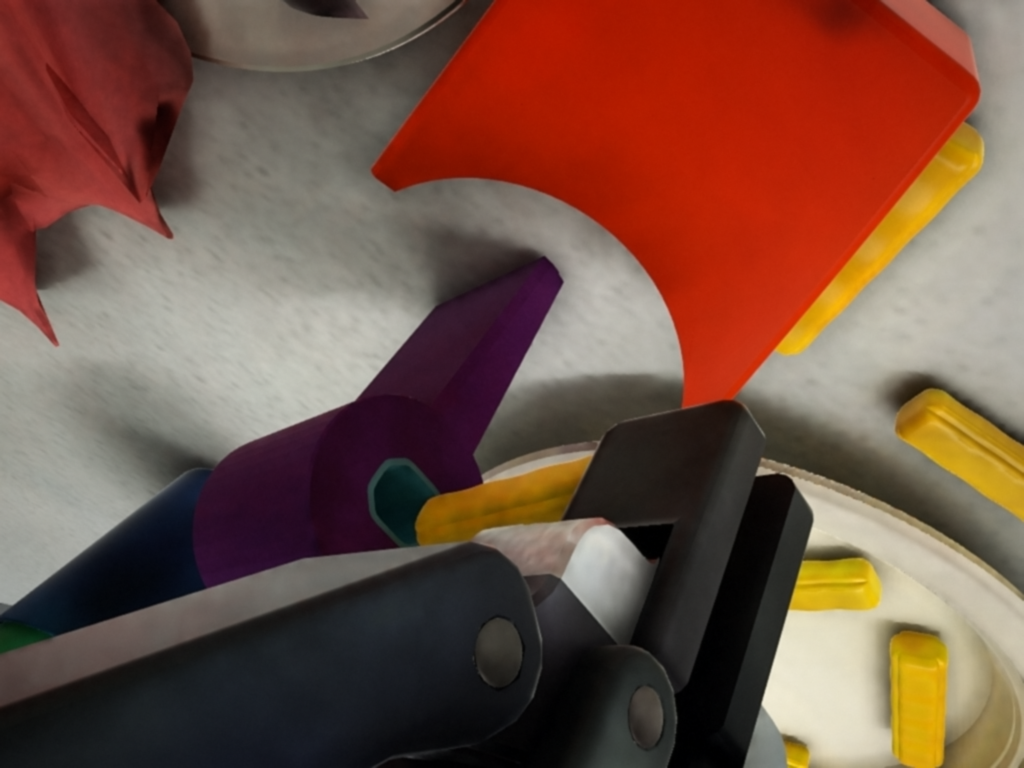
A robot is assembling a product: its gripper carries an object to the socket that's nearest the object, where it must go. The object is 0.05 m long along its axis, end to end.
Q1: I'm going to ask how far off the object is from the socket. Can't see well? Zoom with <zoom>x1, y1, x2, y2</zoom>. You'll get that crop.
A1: <zoom>320, 380, 620, 680</zoom>
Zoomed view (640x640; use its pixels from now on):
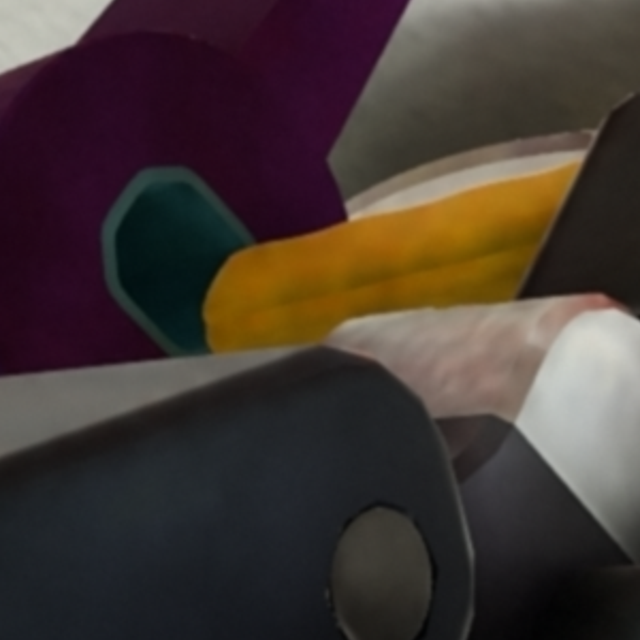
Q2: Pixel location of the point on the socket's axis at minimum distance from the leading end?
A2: (232, 253)
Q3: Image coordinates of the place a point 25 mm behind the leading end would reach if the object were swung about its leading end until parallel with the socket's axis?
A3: (486, 287)
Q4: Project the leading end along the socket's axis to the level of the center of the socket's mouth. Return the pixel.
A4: (199, 344)
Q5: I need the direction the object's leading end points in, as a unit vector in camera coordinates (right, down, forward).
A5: [-0.76, 0.27, 0.59]
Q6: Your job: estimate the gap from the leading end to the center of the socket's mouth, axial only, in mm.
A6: 5.9 mm
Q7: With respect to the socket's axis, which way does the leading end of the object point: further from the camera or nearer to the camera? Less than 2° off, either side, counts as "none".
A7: Nearer
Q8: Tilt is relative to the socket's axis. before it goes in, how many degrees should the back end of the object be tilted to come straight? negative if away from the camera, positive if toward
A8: +5°
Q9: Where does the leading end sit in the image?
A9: (248, 334)
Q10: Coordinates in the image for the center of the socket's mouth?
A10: (184, 265)
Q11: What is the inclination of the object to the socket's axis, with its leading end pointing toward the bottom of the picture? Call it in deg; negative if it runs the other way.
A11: 1
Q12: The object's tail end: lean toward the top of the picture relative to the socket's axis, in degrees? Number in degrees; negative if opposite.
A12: 1
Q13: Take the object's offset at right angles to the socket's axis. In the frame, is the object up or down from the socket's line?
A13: It's down from the line in the frame.
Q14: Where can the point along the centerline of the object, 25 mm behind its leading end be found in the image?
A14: (502, 274)
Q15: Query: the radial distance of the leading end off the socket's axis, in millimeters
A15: 6.4 mm
